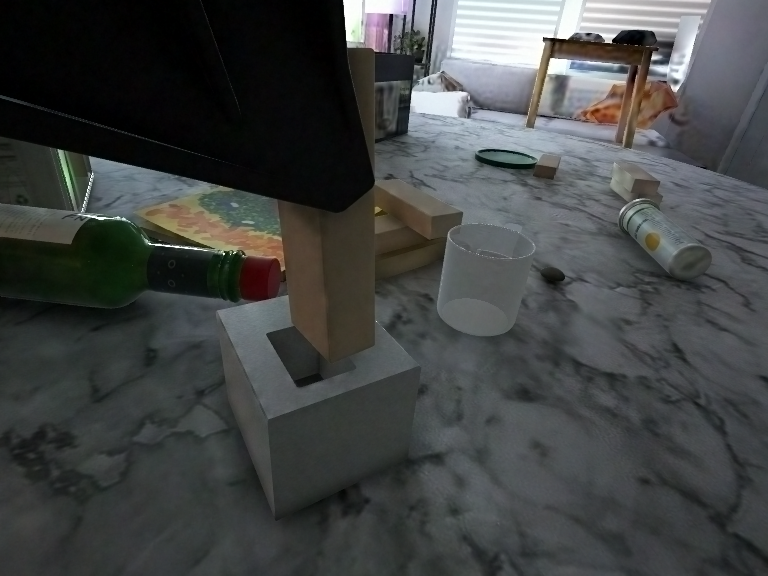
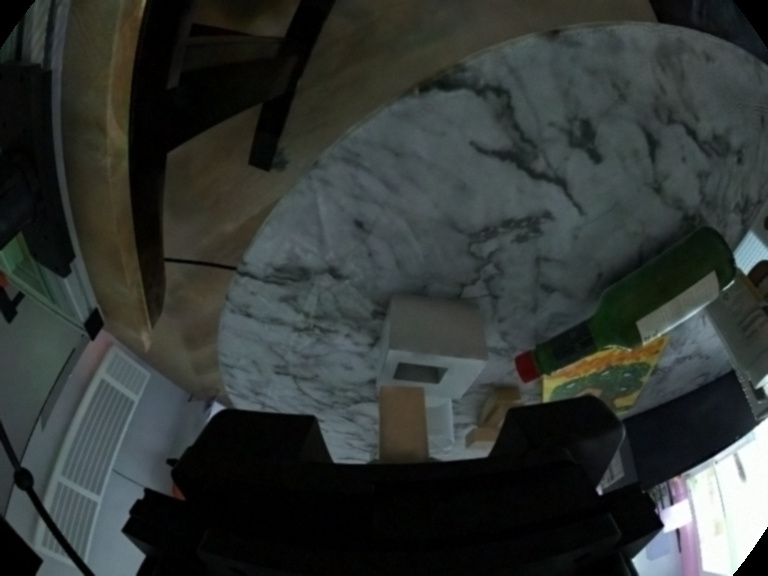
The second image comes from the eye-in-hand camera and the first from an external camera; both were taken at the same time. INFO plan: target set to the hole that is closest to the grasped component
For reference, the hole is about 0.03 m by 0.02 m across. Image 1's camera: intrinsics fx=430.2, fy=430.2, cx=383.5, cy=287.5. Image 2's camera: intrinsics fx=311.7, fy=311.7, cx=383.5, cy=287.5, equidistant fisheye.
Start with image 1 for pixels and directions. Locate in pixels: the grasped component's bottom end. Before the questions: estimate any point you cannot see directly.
(331, 334)
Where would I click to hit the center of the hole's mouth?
(309, 350)
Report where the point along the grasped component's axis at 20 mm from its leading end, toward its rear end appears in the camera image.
(328, 275)
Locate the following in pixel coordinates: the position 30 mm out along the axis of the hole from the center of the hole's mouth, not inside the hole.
(308, 269)
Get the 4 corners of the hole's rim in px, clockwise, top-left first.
(265, 333), (319, 319), (357, 368), (297, 388)
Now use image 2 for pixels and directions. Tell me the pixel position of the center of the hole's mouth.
(419, 373)
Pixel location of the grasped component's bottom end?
(401, 392)
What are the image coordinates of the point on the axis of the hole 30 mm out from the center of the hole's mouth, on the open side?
(419, 419)
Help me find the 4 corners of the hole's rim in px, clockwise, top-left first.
(398, 362), (448, 367), (438, 384), (392, 378)
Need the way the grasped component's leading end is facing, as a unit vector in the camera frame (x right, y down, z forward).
[0.01, -0.65, 0.76]
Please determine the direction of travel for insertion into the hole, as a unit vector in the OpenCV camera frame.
[0.06, -0.68, 0.73]
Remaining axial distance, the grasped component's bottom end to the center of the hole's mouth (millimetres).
13 mm
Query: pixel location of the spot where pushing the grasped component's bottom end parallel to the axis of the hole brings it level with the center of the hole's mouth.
(401, 374)
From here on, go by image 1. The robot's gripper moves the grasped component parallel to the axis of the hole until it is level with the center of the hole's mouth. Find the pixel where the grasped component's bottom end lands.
(331, 367)
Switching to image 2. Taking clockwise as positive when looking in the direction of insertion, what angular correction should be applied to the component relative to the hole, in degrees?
4.5°
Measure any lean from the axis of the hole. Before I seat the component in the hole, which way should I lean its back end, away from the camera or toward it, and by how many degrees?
Away from the camera, by 2.3 degrees.
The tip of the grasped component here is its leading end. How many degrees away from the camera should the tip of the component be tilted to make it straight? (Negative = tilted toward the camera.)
-2.3°
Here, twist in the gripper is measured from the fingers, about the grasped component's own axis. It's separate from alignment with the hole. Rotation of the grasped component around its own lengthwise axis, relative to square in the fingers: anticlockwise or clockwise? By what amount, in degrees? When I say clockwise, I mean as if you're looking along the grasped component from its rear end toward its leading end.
7.1 degrees clockwise
